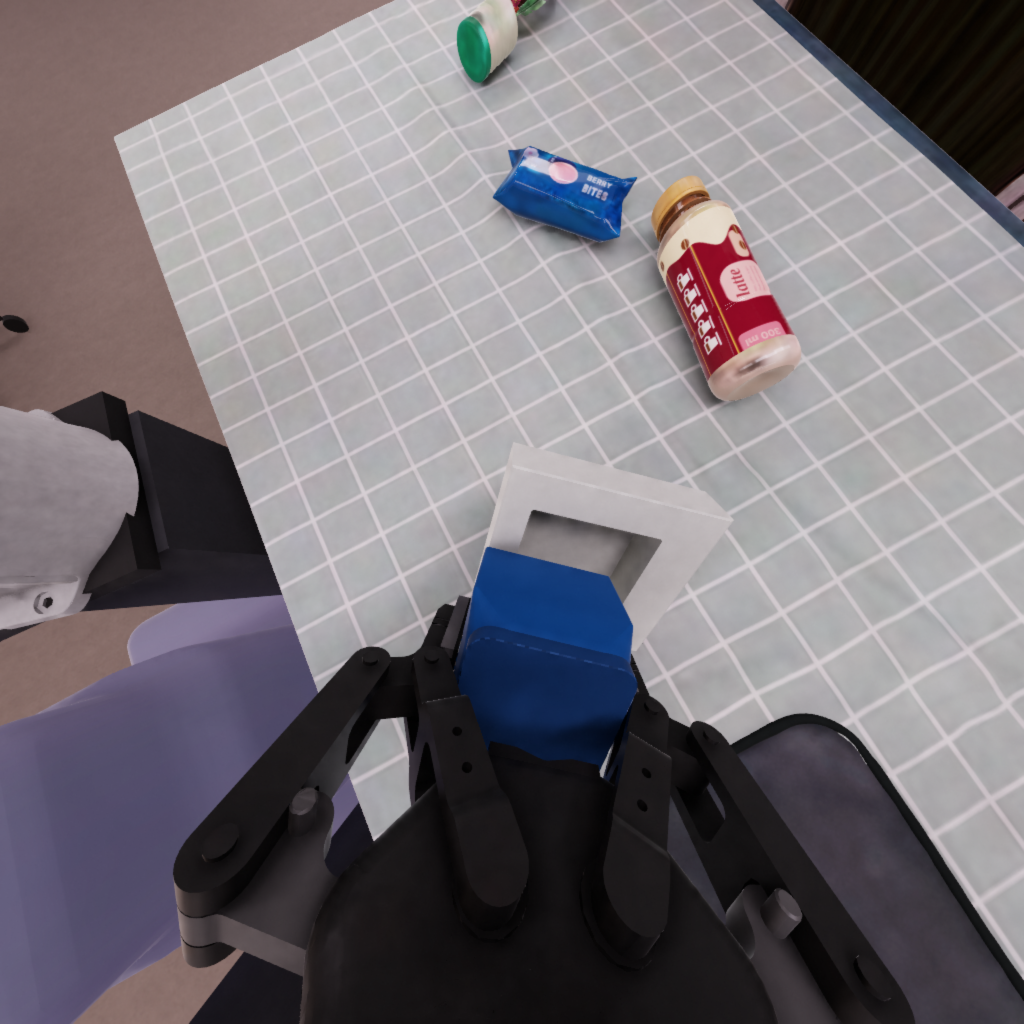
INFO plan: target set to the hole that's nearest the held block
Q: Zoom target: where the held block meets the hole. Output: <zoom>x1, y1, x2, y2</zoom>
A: <zoom>320, 420, 790, 890</zoom>
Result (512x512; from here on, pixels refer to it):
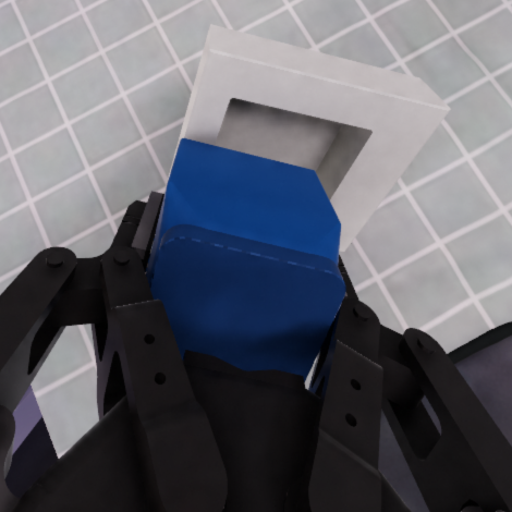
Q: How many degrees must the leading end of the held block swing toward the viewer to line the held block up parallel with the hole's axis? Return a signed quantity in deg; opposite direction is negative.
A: 15
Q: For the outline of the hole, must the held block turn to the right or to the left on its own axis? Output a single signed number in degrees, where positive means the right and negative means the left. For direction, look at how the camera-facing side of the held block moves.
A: 1
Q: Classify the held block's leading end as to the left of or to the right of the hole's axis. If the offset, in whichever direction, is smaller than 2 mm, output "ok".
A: Left
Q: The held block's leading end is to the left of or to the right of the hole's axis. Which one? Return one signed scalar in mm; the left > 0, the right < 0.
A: 23.9
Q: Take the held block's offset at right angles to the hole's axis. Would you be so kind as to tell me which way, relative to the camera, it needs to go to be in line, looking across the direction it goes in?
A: Toward the camera
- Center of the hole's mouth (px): [277, 169]
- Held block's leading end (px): [230, 211]
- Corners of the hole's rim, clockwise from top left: [230, 97], [373, 130], [313, 225], [194, 202]
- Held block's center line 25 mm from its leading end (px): [231, 248]
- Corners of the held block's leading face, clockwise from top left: [180, 136], [316, 170], [275, 278], [153, 249]
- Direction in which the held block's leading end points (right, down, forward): [0.04, -0.30, 0.95]
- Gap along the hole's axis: 11.3 mm
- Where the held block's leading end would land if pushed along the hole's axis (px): [230, 193]
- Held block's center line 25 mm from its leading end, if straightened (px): [233, 260]
